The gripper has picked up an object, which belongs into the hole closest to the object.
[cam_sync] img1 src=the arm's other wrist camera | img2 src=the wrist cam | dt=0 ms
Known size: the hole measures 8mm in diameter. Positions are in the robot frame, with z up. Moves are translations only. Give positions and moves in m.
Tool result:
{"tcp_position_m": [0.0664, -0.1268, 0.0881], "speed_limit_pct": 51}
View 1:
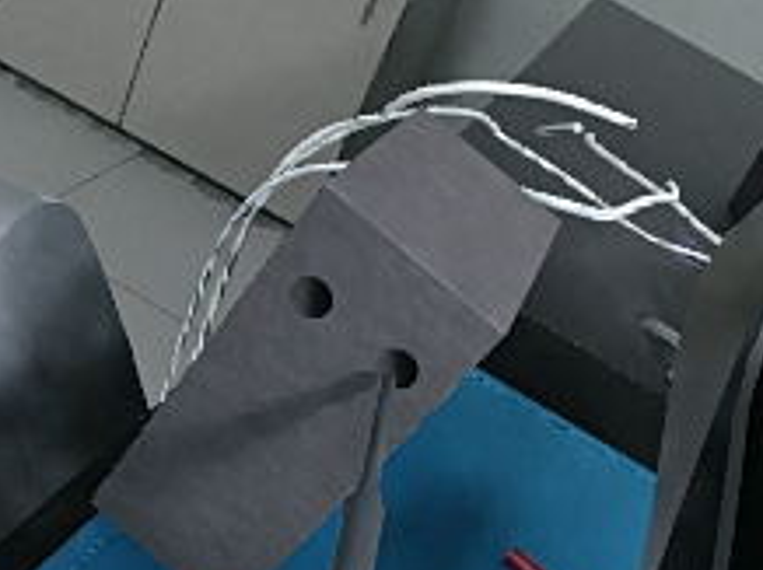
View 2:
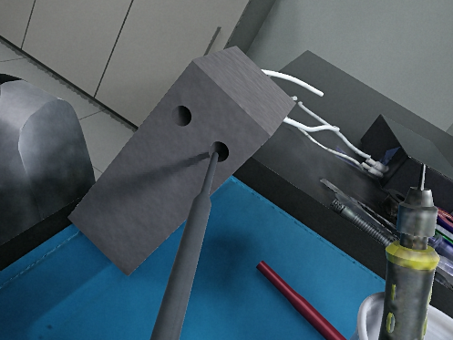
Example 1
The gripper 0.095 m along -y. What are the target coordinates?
[0.0664, -0.2218, 0.0881]
